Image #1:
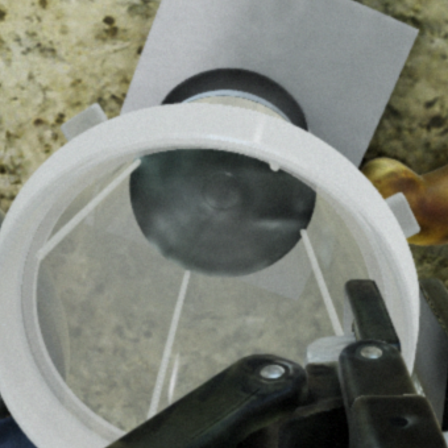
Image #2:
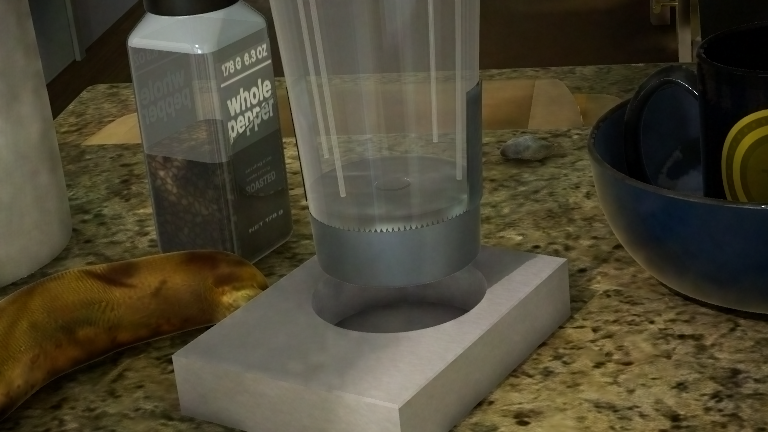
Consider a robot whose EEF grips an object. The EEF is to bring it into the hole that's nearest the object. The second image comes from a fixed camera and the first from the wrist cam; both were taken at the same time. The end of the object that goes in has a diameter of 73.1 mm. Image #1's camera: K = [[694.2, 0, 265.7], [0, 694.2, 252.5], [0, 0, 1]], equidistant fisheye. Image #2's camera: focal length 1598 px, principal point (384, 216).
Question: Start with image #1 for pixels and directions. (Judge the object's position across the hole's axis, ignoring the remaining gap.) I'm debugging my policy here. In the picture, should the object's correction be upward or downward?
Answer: Upward

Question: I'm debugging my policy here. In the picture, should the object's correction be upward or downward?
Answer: Upward

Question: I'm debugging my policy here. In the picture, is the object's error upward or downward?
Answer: Downward

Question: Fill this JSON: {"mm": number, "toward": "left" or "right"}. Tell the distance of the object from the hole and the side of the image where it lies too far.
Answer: {"mm": 0.8, "toward": "left"}

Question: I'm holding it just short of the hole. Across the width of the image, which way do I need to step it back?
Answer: To the right.

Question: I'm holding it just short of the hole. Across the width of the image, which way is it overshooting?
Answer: To the left.
